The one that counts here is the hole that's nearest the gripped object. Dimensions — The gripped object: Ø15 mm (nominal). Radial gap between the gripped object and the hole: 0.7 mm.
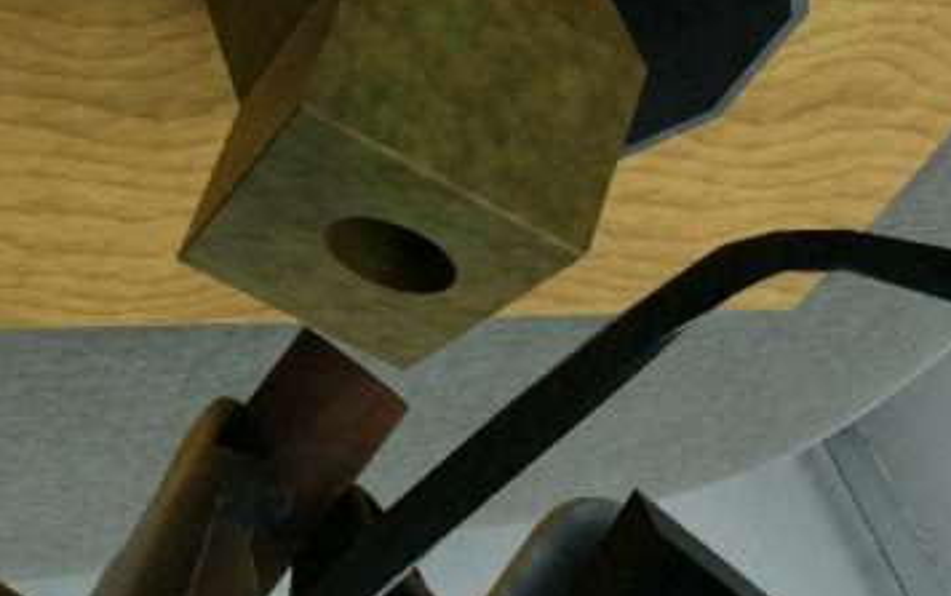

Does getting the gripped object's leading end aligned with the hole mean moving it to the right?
No
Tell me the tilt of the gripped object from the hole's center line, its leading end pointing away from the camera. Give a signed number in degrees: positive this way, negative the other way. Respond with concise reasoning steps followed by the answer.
If it were straight, the gripped object would be seen about 68° from end-on
It's seen about 88° from end-on
Its rear end leans 88 - 68 = 20° further from the camera, so its leading end points nearer to the camera
Answer: -20
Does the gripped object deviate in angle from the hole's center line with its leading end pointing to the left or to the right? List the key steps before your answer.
Leading end at (358, 366)
10 mm back along its center line: (303, 438)
If it were straight, that would be at (328, 447)
The difference has a component of 26.3 px to the left
At about 9.1 px/mm, that's 26.3 / 9.1 = 2.9 mm
Its rear end leans asin(2.9 / 10) = 17° that way, so its leading end points to the right
Answer: Right
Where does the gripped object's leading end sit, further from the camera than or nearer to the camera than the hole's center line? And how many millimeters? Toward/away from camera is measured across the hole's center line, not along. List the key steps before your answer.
Leading end at (358, 366), hole at (389, 256)
Gap along the axis ≈ 16.6 mm
Pushed straight in, it lands at (404, 239)
Its miss has a component of 21.0 px nearer to the camera
Scale that way ≈ 3.93 px/mm
Offset = 21.0 / 3.93 = 5.3 mm
Answer: Nearer, 5.3 mm
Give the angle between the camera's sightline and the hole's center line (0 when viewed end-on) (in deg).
64 degrees
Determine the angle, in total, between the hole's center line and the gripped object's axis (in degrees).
26 degrees
